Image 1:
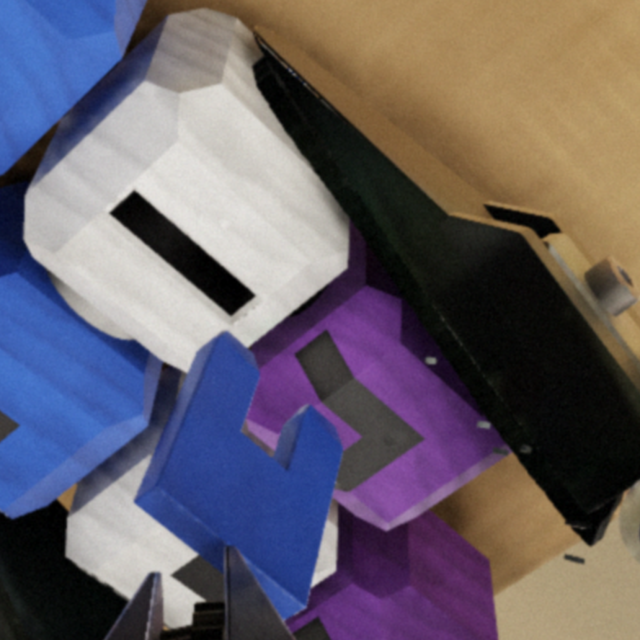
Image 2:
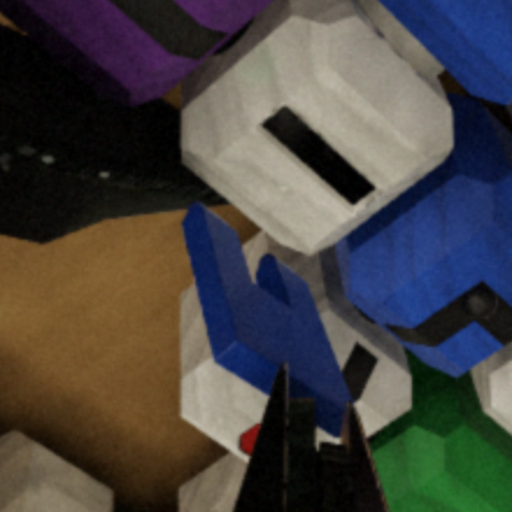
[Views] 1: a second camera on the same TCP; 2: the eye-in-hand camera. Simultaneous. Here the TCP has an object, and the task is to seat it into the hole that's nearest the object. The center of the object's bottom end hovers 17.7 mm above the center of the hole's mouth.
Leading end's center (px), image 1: (278, 381)
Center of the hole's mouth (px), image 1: (183, 257)
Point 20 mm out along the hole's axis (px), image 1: (156, 373)
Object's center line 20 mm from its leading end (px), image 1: (227, 536)
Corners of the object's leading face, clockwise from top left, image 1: (210, 333), (225, 321), (343, 427), (327, 437)
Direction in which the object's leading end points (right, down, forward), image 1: [0.14, -0.57, 0.81]
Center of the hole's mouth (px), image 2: (320, 159)
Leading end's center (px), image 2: (240, 238)
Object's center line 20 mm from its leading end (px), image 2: (283, 374)
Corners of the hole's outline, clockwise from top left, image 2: (261, 127), (285, 107), (377, 189), (353, 208)
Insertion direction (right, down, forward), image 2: [-0.05, -0.50, 0.87]
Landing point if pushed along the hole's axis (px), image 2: (232, 145)
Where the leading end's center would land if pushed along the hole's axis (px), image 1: (288, 279)
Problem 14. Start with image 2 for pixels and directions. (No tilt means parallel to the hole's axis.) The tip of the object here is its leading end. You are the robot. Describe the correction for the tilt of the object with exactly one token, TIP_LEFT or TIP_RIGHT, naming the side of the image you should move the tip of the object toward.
TIP_RIGHT
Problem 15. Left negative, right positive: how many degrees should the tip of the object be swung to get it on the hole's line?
8°
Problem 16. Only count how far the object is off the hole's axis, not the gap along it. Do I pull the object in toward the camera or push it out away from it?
Push it out away from the camera, 3.9 mm.
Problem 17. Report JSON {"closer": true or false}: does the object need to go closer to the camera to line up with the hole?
{"closer": false}
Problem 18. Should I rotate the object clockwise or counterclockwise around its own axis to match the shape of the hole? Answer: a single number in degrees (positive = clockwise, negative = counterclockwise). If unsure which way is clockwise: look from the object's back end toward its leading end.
1
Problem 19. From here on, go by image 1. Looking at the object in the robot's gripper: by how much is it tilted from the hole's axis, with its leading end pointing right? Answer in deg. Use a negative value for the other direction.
8
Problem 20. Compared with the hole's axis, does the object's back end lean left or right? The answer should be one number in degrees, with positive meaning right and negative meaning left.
-8
